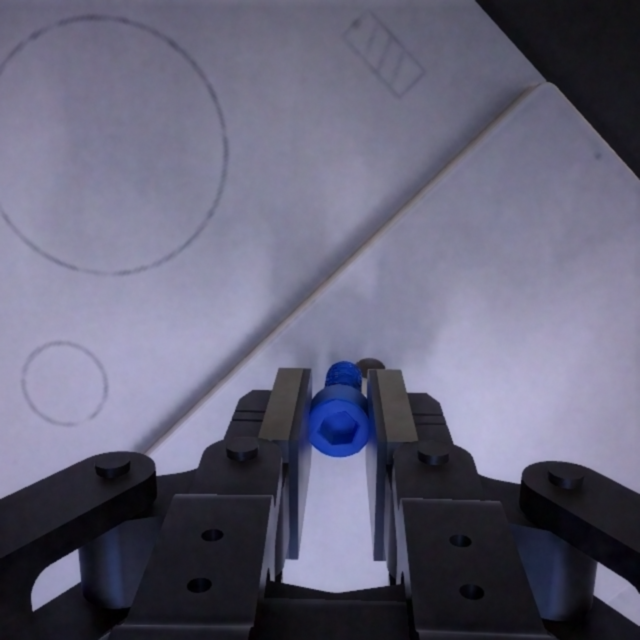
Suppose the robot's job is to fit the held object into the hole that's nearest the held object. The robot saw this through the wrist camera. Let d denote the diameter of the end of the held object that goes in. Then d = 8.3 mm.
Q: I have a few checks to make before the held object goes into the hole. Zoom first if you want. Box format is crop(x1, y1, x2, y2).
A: crop(290, 270, 450, 430)
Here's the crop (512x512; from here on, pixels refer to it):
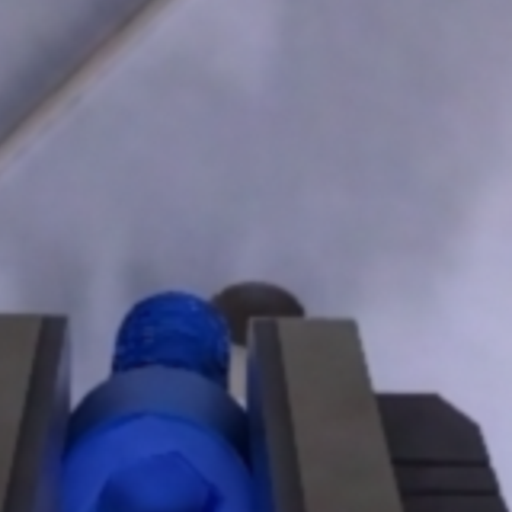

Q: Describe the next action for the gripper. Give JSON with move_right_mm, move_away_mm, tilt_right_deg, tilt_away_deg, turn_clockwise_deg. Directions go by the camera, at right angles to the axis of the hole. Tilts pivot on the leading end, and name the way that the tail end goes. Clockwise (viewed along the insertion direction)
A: {"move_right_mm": 5.9, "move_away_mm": 0.8, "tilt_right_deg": 0, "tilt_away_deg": -6, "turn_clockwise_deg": 0}
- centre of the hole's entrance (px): [253, 341]
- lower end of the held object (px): [173, 343]
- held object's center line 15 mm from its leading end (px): [163, 424]
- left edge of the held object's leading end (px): [116, 338]
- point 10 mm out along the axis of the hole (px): [253, 379]
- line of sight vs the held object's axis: 22°
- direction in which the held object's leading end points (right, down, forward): [0.08, -0.29, 0.95]
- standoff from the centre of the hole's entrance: 4.6 mm
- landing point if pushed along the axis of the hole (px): [175, 326]
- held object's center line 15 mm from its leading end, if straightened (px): [166, 403]
